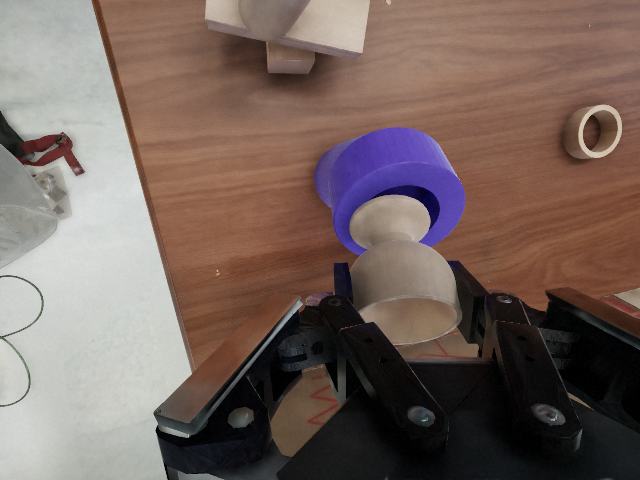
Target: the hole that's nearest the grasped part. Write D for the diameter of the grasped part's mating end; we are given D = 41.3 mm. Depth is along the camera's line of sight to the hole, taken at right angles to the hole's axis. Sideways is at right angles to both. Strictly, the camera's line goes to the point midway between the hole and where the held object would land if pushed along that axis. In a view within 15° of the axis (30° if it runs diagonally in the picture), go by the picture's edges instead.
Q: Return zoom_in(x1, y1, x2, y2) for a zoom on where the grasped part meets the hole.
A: zoom_in(260, 150, 480, 370)
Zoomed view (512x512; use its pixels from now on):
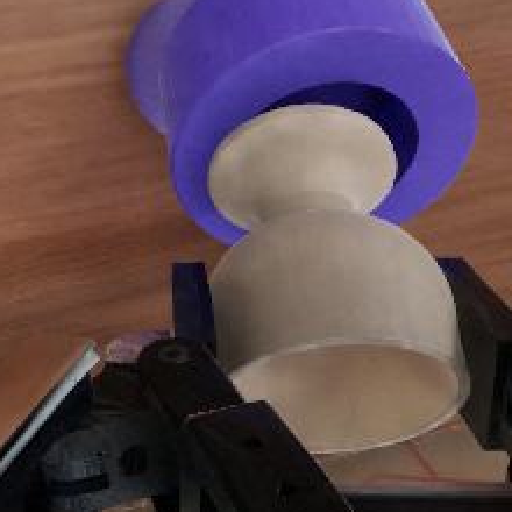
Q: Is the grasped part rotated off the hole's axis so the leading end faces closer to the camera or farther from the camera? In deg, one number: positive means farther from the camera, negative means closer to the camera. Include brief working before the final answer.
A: If it were straight, the grasped part would be seen about 46° from end-on
It's seen about 49° from end-on
Its rear end leans 49 - 46 = 3° farther from the camera, so its leading end points closer to the camera
=> -3
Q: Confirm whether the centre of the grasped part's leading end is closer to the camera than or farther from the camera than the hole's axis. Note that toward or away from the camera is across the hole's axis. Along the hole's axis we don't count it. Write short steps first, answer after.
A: Leading end at [299, 167], hole at [323, 157]
Gap along the axis ≈ 4.3 mm
Pushed straight in, it lands at [295, 155]
Its miss has a component of 11.2 px closer to the camera
Scale that way ≈ 3.06 px/mm
Offset = 11.2 / 3.06 = 3.7 mm
=> Closer
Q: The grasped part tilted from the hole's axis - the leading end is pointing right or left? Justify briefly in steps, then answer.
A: Leading end at [299, 167]
50 mm back along its center line: [331, 366]
If it were straight, that would be at [355, 354]
The difference has a component of 27.3 px left
At about 5.5 px/mm, that's 27.3 / 5.5 = 5.0 mm
Its rear end leans asin(5.0 / 50) = 6° that way, so its leading end points right
=> Right
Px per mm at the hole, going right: 4.4
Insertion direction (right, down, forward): [-0.07, -0.72, 0.69]
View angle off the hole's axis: 46°
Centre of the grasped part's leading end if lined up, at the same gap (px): [327, 170]
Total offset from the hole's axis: 6.8 mm
